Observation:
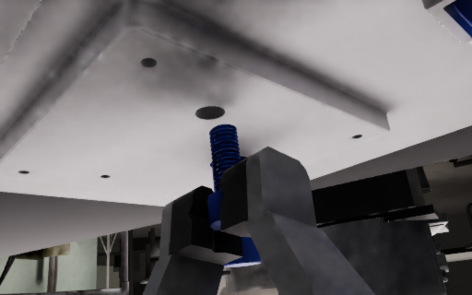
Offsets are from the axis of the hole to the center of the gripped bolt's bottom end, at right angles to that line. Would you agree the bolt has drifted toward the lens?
Yes
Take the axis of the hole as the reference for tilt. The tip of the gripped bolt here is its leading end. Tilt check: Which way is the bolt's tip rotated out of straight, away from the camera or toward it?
The tip is rotated 5.3° away from the camera.
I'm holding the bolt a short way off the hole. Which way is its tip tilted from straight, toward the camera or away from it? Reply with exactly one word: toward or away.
away
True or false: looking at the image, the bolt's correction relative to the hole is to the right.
False
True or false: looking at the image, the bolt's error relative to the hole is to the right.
True
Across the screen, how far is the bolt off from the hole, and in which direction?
3.3 mm to the right
